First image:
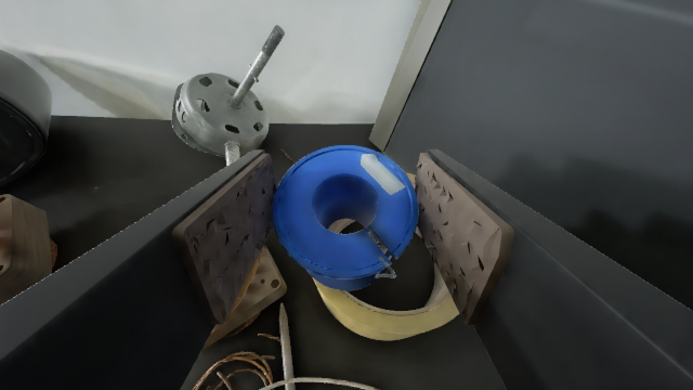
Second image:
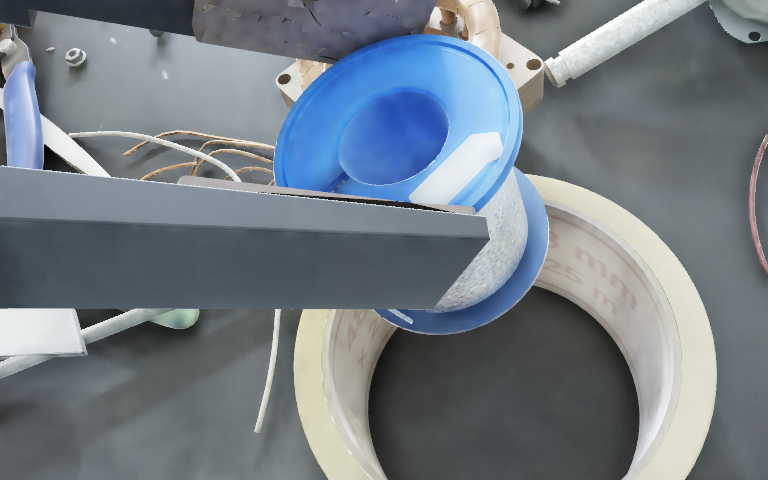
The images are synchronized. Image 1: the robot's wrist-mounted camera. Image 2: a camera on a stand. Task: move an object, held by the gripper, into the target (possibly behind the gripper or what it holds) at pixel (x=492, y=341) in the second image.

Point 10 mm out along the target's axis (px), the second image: (490, 325)
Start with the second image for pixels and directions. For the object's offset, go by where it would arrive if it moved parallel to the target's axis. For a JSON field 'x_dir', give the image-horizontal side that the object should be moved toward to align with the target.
right
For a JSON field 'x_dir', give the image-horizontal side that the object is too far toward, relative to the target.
left
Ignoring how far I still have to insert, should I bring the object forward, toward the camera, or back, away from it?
I should bring it forward.
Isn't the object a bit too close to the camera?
No
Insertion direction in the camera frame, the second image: [0.18, 0.49, 0.85]
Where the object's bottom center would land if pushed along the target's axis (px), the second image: (449, 255)
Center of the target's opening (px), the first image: (390, 232)
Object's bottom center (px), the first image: (346, 238)
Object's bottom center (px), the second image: (446, 239)
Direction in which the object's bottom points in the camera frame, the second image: [0.32, 0.46, 0.83]
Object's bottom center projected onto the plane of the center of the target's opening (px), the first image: (346, 245)
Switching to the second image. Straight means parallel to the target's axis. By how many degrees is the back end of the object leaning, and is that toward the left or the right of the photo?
8°, toward the left.
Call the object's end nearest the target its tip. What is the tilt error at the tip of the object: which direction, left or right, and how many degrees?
Right, 8°
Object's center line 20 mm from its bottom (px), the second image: (424, 197)
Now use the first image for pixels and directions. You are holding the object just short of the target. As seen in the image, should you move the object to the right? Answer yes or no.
Yes
